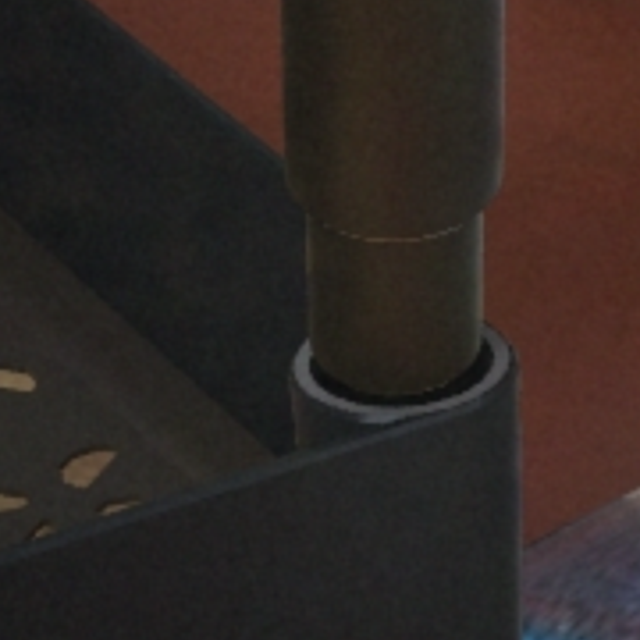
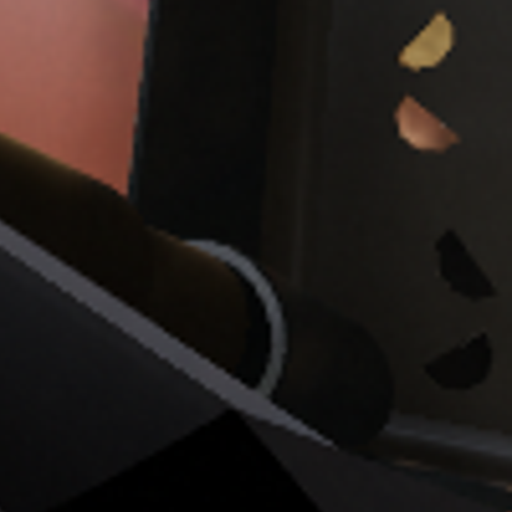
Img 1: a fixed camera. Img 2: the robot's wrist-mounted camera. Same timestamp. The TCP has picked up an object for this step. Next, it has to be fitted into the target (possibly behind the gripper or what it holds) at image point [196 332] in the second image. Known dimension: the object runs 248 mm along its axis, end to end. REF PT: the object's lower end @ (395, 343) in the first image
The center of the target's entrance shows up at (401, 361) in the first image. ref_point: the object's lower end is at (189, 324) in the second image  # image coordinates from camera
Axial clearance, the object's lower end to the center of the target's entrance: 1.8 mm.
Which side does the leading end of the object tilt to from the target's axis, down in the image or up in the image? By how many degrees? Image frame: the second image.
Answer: down, 1.0°
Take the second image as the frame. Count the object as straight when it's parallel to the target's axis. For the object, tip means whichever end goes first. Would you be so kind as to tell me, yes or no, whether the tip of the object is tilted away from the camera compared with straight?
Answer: No
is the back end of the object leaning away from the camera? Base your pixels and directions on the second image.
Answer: yes
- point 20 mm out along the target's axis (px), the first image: (387, 137)
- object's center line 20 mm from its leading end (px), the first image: (393, 145)
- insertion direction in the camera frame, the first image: [0.02, 0.87, 0.49]
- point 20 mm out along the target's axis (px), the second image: (101, 295)
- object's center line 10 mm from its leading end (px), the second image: (125, 296)
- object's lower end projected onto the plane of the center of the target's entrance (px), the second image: (196, 327)
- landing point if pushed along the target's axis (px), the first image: (396, 363)
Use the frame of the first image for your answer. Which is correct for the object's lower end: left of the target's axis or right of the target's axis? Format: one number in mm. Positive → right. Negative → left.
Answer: -0.4
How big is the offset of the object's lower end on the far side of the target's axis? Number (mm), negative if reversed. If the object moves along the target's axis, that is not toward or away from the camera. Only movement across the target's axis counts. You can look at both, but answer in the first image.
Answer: -0.2
